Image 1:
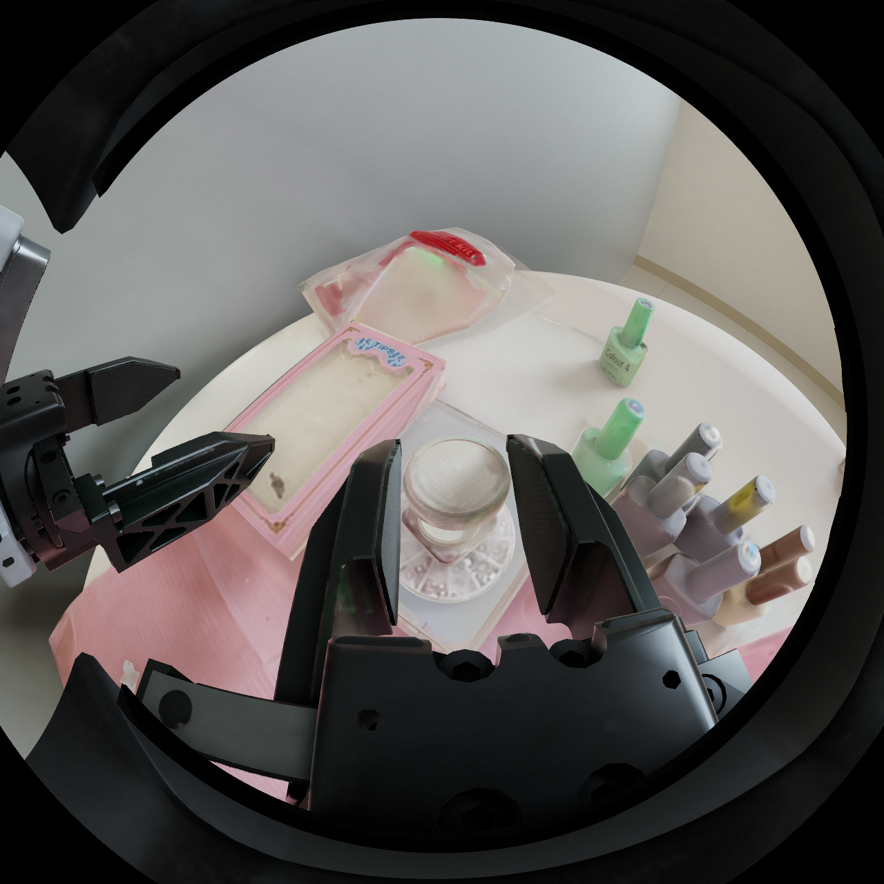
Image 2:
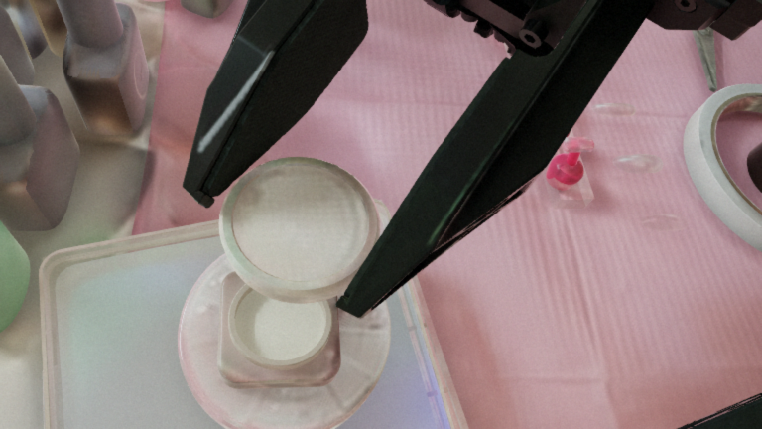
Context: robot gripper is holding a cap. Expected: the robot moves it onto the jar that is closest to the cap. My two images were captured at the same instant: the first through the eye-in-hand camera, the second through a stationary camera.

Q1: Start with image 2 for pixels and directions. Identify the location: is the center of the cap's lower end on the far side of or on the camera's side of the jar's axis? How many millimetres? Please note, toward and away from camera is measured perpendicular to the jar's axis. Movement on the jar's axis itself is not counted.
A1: 5.4 mm to the far side
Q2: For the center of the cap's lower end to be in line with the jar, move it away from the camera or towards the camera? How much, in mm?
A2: 5.4 mm towards
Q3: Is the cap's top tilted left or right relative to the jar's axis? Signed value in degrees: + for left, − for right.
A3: 3.3
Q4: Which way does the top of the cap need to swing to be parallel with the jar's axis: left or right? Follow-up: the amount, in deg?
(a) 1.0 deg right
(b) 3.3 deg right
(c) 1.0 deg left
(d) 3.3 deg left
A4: b
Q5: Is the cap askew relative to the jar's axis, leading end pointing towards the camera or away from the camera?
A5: Away
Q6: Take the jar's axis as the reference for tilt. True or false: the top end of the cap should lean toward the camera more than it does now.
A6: False
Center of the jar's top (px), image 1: [449, 513]
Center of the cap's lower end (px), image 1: [456, 485]
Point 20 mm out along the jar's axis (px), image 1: [451, 491]
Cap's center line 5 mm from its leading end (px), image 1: [457, 476]
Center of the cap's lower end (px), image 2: [301, 232]
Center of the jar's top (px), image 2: [280, 317]
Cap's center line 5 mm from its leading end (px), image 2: [300, 222]
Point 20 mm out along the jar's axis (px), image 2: [282, 287]
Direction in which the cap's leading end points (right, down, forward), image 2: [-0.11, 0.43, 0.89]
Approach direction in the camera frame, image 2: [-0.17, 0.49, 0.85]
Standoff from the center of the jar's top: 36.2 mm
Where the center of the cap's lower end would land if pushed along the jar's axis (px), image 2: [294, 298]
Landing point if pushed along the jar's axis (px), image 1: [452, 528]
